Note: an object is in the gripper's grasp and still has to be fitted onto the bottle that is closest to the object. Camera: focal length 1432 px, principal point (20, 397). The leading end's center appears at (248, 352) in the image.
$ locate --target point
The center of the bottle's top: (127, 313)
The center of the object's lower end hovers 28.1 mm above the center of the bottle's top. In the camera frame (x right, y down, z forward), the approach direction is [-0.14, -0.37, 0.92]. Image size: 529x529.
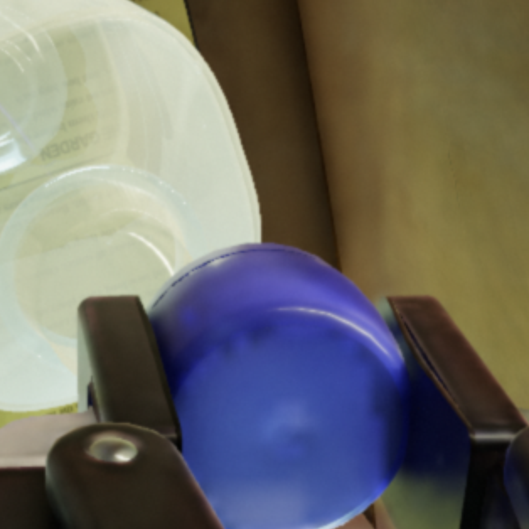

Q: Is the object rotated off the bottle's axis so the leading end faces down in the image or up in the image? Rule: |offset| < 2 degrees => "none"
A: up
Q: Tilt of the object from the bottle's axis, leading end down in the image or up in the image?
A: up
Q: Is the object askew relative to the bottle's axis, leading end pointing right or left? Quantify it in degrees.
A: right, 6 degrees
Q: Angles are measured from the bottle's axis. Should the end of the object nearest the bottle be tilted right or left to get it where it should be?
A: left
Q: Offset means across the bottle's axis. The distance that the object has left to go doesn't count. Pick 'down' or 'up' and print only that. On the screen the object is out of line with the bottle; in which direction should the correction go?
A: down
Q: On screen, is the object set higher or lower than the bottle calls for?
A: higher
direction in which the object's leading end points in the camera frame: [-0.03, -0.43, 0.90]
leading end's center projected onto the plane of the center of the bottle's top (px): (190, 281)
